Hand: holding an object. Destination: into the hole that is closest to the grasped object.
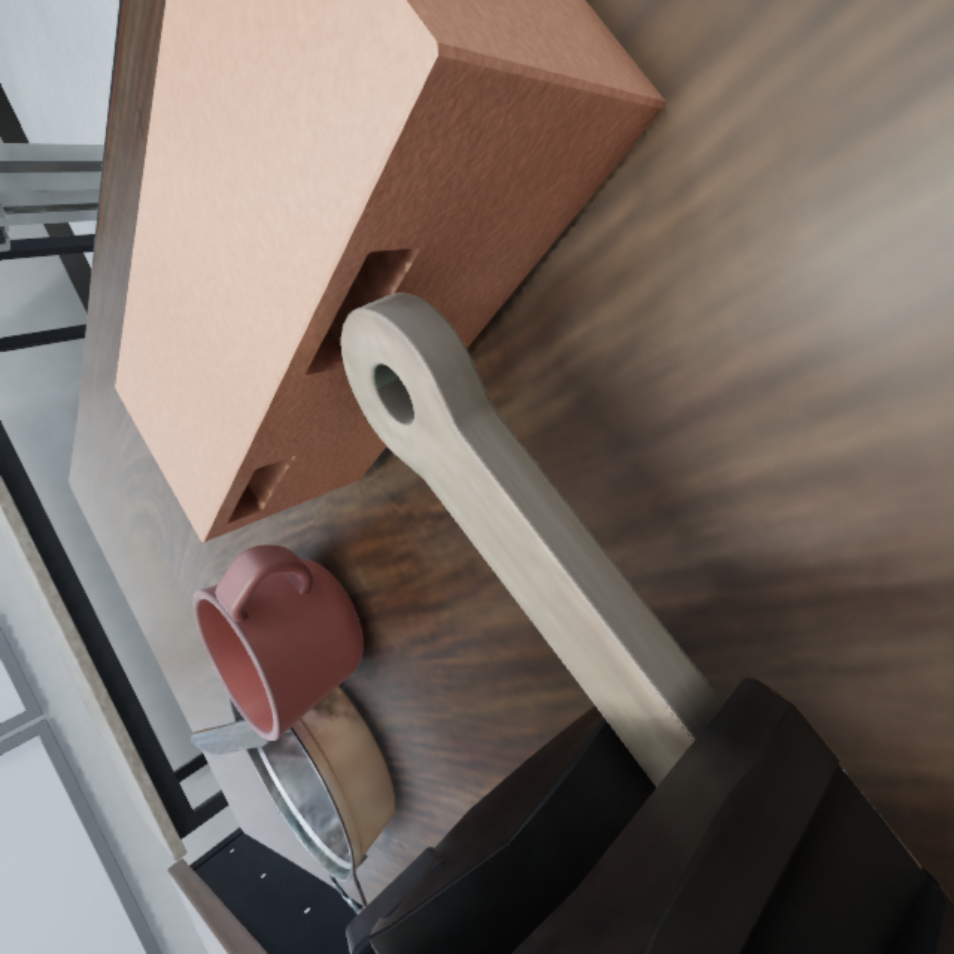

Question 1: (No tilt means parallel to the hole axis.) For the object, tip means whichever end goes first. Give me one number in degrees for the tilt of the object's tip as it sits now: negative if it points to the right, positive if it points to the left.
+4°
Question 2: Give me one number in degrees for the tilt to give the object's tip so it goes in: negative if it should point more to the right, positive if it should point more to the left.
-4°
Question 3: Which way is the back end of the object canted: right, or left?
It's canted right.
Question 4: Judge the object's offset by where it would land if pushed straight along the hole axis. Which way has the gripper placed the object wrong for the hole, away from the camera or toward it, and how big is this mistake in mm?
Toward the camera, 2.5 mm.
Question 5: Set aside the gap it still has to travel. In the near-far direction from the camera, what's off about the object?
It's too near the camera.
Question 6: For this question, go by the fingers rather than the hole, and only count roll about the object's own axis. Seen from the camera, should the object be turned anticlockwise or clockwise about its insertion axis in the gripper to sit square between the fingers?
Anticlockwise
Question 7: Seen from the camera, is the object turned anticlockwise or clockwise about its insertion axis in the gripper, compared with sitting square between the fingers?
Clockwise
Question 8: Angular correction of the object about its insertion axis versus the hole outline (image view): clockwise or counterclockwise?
clockwise
